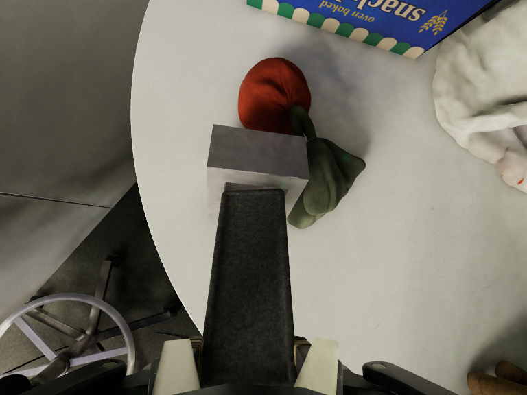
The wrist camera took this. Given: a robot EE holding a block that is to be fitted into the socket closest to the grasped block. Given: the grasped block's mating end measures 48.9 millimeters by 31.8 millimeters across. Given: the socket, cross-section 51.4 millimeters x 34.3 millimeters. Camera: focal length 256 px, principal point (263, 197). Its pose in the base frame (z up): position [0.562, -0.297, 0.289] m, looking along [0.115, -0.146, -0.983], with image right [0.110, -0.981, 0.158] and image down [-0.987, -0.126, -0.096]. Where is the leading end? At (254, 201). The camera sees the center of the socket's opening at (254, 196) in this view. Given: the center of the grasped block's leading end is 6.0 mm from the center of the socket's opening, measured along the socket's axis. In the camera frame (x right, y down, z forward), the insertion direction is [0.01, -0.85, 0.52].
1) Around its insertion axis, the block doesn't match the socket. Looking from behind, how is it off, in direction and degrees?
Counter-clockwise by 14°

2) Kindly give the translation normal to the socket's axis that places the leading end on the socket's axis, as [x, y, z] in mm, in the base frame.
[-1.4, 0.0, -3.0]

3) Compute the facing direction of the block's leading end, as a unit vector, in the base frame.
[0.84, 0.01, -0.55]

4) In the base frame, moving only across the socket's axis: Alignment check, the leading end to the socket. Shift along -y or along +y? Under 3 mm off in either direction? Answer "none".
none

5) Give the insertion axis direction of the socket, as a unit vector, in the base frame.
[0.90, 0.03, -0.43]

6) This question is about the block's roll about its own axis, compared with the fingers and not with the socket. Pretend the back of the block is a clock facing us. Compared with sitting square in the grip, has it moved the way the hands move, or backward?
It has moved backward, 6°.

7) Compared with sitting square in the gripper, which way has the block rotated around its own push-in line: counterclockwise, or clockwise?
It has rotated counterclockwise, by 6 degrees.

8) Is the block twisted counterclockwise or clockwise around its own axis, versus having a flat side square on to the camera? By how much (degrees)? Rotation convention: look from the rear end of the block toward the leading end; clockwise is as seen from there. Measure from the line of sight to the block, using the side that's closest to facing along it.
Counterclockwise, 6°

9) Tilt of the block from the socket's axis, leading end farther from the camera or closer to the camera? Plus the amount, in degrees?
Farther, 8°

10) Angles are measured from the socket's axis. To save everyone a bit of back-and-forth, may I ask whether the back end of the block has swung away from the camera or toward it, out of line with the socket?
Toward
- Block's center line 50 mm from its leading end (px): (253, 257)
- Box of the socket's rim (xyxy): [222, 182, 289, 209]
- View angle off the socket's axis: 58°
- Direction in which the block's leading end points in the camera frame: [0.00, -0.77, 0.63]
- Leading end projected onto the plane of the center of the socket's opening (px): (255, 194)
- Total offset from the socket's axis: 3 mm
